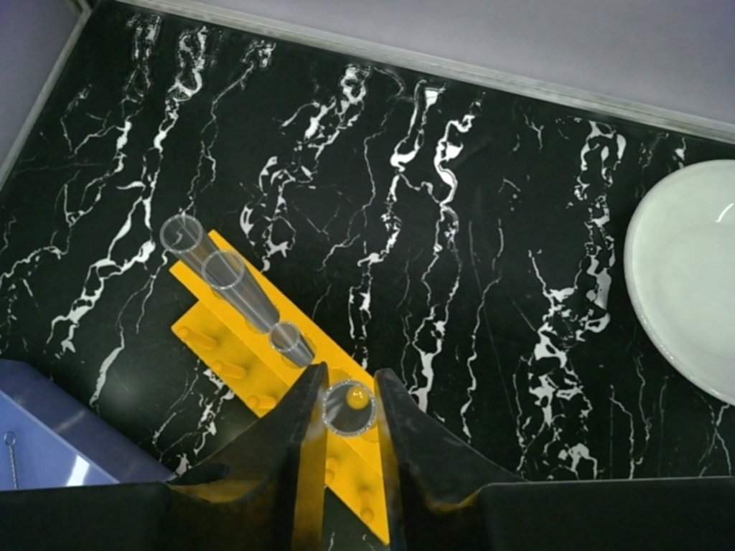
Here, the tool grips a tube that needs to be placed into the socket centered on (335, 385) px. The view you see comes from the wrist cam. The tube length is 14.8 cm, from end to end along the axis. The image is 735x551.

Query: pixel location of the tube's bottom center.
(358,396)

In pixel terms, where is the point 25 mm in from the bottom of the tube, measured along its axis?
(357,397)

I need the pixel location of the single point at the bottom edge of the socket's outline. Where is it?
(335,404)

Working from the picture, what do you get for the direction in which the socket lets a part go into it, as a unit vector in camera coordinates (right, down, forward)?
[-0.03, 0.27, 0.96]

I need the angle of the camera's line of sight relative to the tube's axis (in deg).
2°

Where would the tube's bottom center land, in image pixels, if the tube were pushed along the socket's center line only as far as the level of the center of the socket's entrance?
(357,397)

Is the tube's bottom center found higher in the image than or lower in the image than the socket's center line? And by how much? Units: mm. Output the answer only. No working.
lower, 7 mm

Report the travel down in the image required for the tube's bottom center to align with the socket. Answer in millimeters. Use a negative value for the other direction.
-7

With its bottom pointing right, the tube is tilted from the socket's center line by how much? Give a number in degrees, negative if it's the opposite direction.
2

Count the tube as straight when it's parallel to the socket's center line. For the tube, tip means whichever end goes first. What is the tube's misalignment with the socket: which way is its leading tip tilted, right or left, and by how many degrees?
Right, 2 degrees

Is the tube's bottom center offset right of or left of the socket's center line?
right

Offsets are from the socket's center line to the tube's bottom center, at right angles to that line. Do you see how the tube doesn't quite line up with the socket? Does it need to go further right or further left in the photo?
It needs to go further left.

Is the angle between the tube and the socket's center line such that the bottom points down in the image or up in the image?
up

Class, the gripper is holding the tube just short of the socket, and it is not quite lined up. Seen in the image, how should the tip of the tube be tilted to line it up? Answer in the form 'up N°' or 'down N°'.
down 2°
